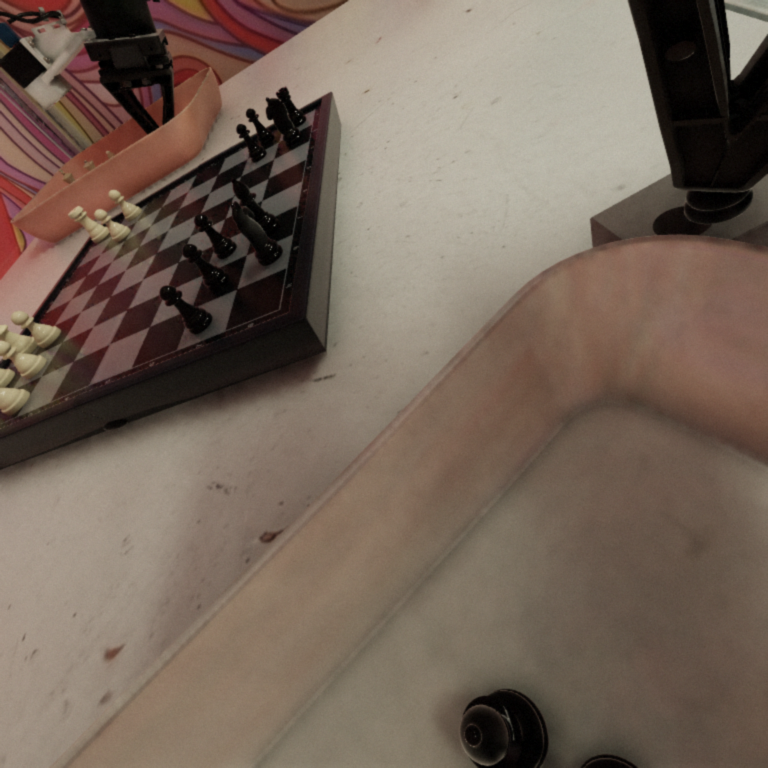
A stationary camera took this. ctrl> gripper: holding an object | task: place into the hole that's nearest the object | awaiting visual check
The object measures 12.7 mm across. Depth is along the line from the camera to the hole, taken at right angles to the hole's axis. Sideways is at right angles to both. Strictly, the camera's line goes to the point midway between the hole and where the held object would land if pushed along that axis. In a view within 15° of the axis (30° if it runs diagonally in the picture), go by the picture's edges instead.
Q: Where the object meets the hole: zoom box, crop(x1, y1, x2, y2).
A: crop(578, 130, 768, 320)
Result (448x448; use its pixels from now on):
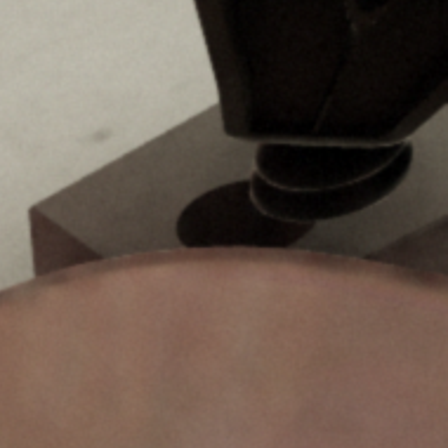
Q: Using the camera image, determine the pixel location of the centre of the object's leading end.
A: [327, 181]
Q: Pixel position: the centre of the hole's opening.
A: [245, 217]
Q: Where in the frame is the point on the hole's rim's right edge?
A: [320, 211]
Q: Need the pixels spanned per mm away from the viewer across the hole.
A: 6.0
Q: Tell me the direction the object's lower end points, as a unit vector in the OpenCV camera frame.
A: [0.48, 0.57, 0.67]
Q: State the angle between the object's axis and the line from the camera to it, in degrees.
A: 53°
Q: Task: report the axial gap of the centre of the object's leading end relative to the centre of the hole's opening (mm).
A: 8.6 mm
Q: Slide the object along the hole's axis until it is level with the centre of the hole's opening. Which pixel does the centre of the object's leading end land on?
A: [316, 250]
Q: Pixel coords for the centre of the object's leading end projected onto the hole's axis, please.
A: [252, 150]
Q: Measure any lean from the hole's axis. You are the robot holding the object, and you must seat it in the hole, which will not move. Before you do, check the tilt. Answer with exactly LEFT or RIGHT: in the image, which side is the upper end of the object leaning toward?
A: LEFT
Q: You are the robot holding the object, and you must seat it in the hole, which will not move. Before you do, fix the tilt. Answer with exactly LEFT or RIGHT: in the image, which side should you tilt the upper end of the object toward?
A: RIGHT
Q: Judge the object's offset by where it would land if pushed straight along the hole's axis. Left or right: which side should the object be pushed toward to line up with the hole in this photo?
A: left
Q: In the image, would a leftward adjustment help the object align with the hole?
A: Yes
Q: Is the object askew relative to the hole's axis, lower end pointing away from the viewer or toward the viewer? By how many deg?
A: 0°
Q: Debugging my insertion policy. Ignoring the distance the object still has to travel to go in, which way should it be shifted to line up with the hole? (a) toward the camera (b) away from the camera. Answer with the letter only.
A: b
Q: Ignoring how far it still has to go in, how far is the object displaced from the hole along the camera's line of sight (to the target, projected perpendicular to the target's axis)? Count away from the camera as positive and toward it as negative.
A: -6.4 mm
